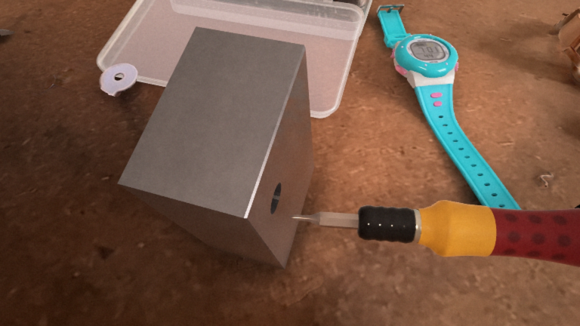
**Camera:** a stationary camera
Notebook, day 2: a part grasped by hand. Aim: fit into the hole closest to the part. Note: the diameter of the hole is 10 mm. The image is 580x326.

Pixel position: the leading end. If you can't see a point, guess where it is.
[289, 217]

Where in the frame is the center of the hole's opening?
[276, 198]

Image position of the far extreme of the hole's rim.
[279, 199]

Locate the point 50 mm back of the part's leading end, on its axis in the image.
[467, 229]

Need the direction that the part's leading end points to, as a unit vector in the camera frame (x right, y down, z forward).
[-0.99, -0.05, 0.10]

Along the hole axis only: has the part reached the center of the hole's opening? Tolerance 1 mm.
no

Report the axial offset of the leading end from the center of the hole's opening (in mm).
6 mm

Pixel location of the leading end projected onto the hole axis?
[293, 203]

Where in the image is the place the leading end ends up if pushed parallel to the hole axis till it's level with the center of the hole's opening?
[271, 212]

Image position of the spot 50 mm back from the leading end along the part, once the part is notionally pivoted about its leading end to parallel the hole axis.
[467, 264]

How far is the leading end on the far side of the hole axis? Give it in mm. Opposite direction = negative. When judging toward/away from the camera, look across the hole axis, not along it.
-2

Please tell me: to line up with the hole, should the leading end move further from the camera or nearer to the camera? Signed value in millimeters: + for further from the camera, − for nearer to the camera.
2

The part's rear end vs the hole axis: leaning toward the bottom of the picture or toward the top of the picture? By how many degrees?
up, 11°

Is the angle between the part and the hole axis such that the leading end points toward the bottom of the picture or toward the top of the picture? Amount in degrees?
down, 11°

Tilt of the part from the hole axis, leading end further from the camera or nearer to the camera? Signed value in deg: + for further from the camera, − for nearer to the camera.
-4

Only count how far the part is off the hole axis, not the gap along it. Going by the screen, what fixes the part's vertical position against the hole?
Bring it higher
